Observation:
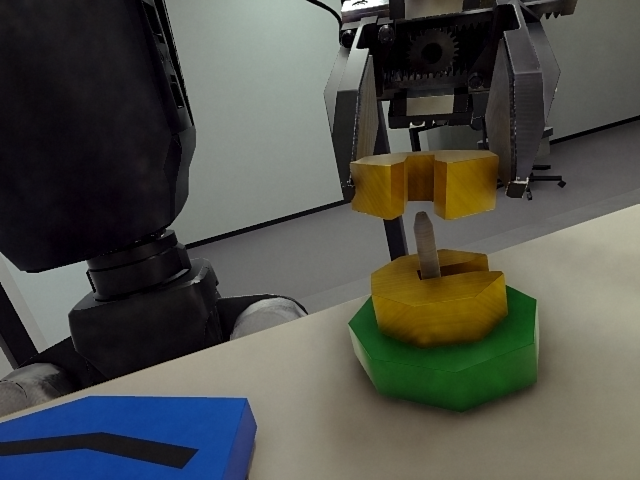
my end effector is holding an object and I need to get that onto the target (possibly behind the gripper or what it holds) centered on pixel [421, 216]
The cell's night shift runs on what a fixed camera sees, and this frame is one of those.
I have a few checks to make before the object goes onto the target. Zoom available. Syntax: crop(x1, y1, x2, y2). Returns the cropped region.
crop(360, 70, 590, 300)
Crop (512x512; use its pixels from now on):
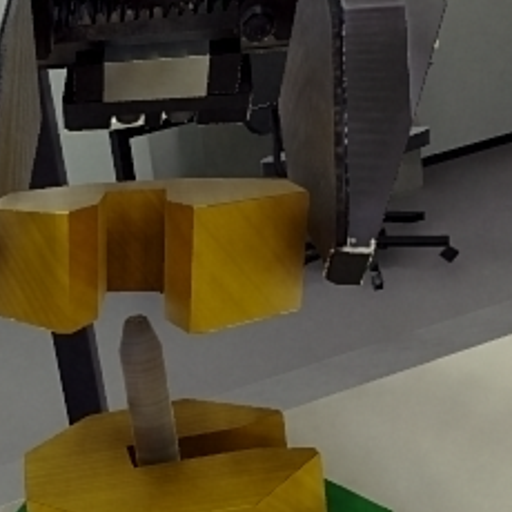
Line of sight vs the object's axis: 78°
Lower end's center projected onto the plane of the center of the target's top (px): (138, 324)
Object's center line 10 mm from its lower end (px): (134, 217)
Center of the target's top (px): (136, 325)
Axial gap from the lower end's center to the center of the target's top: 4 mm

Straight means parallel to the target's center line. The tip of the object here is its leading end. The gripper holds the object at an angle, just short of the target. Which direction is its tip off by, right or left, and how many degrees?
Left, 9 degrees
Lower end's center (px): (133, 297)
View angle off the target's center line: 74°

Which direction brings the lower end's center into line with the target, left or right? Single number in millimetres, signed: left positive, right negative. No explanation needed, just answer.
0
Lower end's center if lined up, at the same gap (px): (132, 298)
